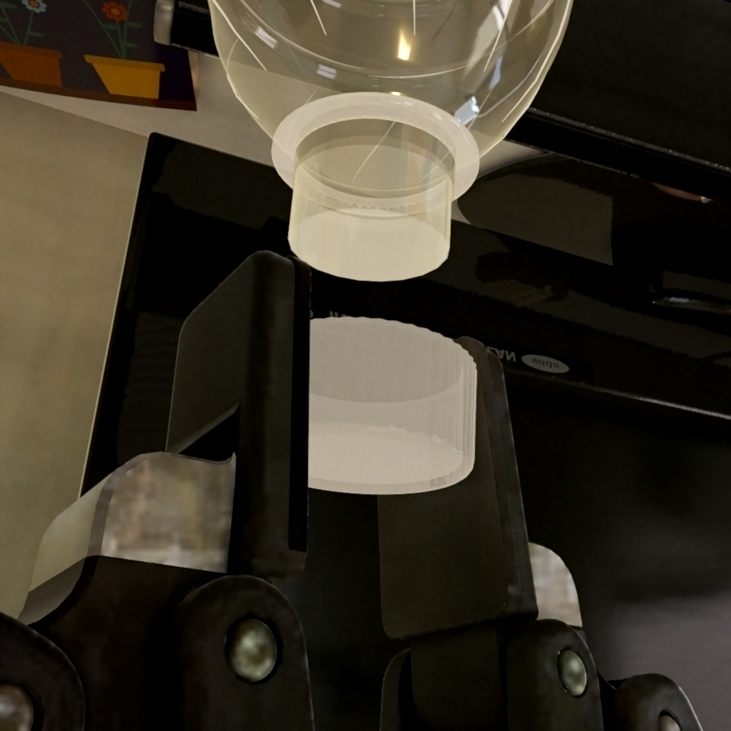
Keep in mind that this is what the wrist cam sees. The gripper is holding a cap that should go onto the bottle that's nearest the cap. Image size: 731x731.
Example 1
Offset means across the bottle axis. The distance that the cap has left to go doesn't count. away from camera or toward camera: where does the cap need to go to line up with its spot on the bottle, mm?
away from camera, 7.5 mm

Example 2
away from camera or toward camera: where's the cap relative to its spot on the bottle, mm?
toward camera, 7.5 mm

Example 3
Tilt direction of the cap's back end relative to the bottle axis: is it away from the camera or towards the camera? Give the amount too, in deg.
7° towards

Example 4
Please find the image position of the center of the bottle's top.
(368,249)

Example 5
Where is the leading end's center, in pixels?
(363,367)

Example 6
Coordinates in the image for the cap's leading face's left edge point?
(252,359)

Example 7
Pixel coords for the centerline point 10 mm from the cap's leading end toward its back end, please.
(358,441)

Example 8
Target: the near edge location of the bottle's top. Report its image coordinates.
(371,208)

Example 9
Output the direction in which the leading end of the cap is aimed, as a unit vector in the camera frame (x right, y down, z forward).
[0.07, -0.91, 0.40]

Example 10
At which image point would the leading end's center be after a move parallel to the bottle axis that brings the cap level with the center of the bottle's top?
(374,225)
